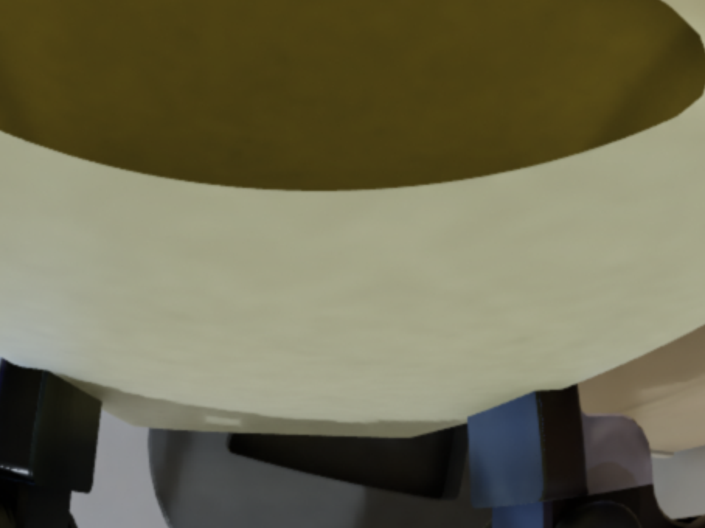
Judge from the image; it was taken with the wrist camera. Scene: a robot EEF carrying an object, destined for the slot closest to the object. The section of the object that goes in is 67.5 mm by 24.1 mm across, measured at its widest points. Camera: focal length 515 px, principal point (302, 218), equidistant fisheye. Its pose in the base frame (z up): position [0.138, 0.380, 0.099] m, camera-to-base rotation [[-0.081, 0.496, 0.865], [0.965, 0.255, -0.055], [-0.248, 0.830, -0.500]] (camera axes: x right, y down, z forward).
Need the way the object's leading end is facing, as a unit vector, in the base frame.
[1.00, 0.00, -0.02]
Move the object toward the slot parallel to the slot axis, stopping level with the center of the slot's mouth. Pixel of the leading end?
(270, 409)
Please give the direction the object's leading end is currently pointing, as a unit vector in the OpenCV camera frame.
[-0.08, 0.48, 0.87]
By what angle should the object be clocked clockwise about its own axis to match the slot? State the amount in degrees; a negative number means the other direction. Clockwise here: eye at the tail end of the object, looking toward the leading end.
+13
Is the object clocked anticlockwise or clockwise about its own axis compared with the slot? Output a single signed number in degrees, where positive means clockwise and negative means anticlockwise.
-13
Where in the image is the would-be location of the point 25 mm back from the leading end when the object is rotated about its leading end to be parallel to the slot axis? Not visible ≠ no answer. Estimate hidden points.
(277, 362)
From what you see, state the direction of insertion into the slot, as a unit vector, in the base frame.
[1.00, 0.00, 0.00]
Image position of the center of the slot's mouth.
(354, 436)
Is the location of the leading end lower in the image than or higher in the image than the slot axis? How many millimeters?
8.1 mm higher
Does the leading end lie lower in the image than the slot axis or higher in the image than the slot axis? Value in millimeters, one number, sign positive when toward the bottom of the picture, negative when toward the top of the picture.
-8.1
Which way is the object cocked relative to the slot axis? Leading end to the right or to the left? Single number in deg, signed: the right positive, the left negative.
0
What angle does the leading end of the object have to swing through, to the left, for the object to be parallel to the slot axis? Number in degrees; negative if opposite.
0
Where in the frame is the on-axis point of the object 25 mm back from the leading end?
(276, 364)
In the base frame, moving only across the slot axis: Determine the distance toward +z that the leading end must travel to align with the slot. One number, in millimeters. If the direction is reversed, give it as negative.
+1.7
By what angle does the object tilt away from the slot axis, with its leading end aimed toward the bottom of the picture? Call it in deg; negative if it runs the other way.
-1
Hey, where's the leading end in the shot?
(273, 387)
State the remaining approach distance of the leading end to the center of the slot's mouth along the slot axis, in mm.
Hard to tell when looking along the axis: about 20 to 36 mm. A side view would settle it.
